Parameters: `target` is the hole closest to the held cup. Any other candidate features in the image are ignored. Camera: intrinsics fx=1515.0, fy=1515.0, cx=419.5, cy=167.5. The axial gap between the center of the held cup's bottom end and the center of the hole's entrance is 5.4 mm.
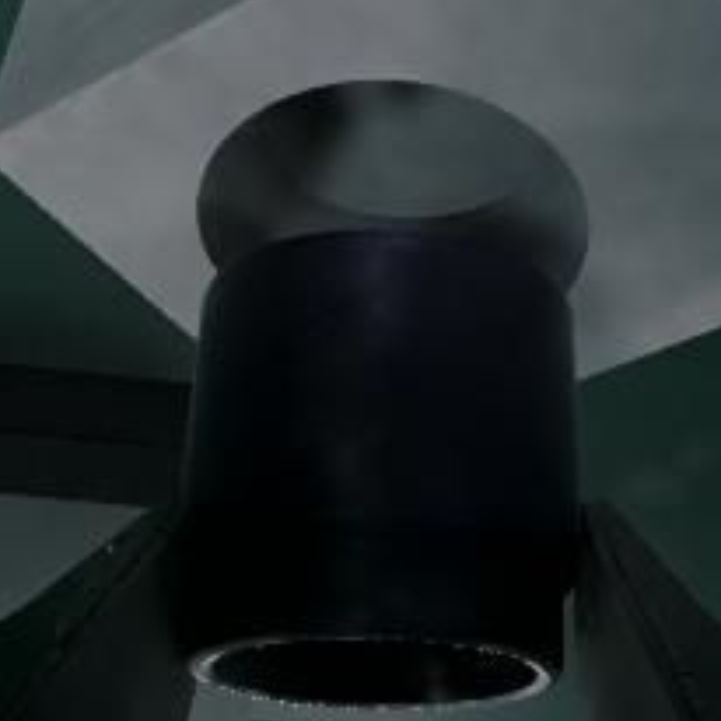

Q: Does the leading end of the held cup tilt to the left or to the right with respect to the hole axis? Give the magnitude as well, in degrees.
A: 1° left
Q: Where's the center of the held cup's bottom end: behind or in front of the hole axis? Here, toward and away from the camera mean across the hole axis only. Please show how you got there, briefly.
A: Leading end at (389, 309), hole at (393, 231)
Gap along the axis ≈ 5.4 mm
Pushed straight in, it lands at (390, 270)
Its miss has a component of 38.8 px away from the viewer
Scale that way ≈ 6.69 px/mm
Offset = 38.8 / 6.69 = 5.8 mm
=> behind
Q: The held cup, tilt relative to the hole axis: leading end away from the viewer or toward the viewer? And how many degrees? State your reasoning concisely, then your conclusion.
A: If it were straight, the held cup would be seen about 49° from end-on
It's seen about 66° from end-on
Its tail end leans 66 - 49 = 17° away from the viewer, so its leading end points toward the viewer
=> 17° toward
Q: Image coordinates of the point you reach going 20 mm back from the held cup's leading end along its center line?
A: (383, 502)
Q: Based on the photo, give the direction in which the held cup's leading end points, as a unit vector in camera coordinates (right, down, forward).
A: [0.02, -0.87, 0.50]
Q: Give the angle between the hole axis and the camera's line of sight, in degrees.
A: 46
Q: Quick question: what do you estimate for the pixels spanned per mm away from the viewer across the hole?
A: 6.9
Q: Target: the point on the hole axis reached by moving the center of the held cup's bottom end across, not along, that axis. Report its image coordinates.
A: (391, 270)
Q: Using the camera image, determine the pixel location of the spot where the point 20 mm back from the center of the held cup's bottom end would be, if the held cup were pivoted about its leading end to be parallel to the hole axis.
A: (382, 474)
